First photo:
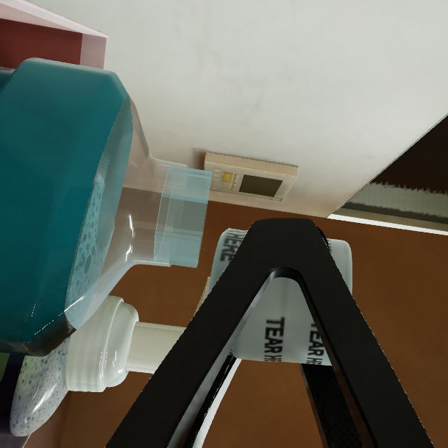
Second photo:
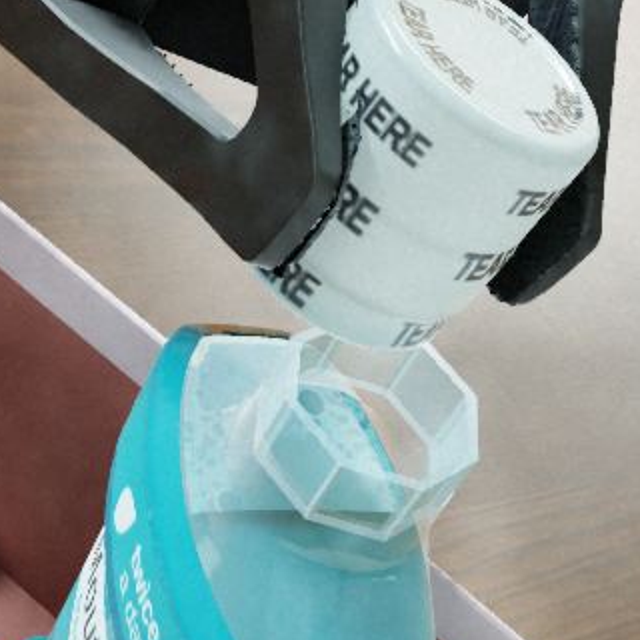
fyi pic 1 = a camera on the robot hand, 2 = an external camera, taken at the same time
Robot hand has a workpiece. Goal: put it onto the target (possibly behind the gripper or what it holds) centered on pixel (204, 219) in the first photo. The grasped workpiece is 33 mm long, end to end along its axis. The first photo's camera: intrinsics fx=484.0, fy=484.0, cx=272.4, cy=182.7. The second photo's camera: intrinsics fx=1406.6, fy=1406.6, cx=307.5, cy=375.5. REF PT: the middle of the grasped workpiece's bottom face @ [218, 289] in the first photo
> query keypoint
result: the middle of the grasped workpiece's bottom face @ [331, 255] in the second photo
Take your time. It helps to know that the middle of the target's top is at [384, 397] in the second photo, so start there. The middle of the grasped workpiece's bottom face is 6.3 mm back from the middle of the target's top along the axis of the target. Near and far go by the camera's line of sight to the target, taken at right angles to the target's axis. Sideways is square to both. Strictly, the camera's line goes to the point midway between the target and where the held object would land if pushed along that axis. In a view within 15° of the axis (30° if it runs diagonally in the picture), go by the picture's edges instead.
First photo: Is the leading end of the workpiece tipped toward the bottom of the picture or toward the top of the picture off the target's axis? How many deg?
down, 2°

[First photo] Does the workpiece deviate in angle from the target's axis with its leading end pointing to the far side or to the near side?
far side

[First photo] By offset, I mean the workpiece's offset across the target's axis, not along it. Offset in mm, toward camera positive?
1.2 mm

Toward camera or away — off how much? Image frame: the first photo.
1.2 mm toward the camera.

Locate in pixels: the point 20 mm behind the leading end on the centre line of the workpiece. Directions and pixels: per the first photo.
[295, 296]

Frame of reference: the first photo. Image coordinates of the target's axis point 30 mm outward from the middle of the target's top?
[314, 235]

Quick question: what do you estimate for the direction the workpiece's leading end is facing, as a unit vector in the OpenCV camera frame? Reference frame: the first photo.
[-0.99, -0.09, 0.06]

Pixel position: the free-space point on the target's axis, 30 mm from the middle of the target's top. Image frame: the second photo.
[501, 224]

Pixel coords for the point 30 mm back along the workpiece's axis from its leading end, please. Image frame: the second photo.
[478, 71]

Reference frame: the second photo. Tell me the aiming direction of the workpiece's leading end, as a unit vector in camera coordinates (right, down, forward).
[-0.52, 0.62, 0.59]

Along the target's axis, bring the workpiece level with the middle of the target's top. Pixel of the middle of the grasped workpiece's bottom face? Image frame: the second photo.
[312, 289]

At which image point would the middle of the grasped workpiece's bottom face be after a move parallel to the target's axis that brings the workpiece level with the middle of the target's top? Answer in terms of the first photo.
[193, 285]
